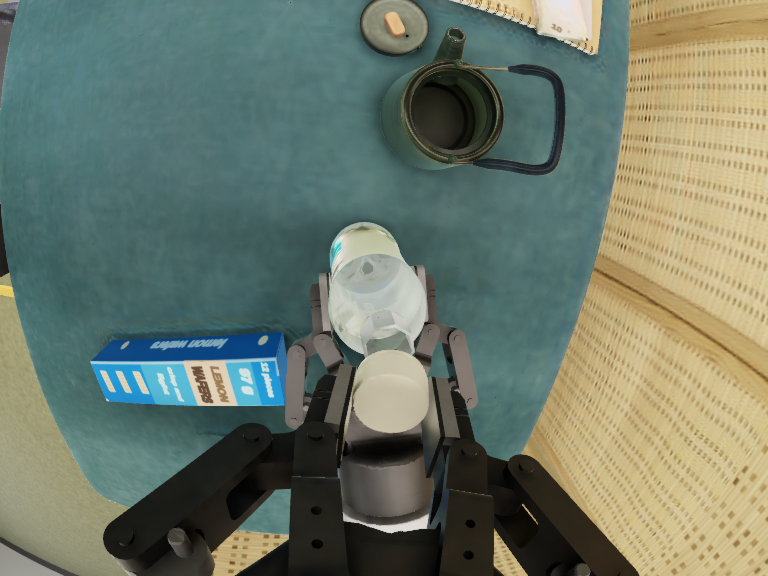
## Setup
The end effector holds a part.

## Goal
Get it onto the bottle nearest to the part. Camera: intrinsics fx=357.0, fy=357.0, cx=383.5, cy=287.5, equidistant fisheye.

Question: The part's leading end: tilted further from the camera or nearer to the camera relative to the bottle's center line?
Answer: further
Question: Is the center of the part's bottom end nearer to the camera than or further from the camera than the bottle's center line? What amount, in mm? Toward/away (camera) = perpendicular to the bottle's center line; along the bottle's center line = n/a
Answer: 3.5 mm further
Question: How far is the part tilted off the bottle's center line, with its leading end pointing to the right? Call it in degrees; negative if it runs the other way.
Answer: 9
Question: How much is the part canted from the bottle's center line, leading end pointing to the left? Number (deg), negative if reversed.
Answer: -9
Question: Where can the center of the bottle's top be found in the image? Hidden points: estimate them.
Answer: [388, 348]
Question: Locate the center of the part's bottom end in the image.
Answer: [391, 379]
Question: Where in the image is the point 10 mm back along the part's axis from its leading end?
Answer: [390, 393]
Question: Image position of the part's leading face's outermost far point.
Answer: [397, 405]
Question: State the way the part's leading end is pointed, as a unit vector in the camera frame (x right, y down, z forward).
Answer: [0.04, -0.35, 0.94]
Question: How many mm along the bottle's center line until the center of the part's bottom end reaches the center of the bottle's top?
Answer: 18.9 mm
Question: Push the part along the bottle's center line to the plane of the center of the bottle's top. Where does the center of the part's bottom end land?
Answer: [385, 355]
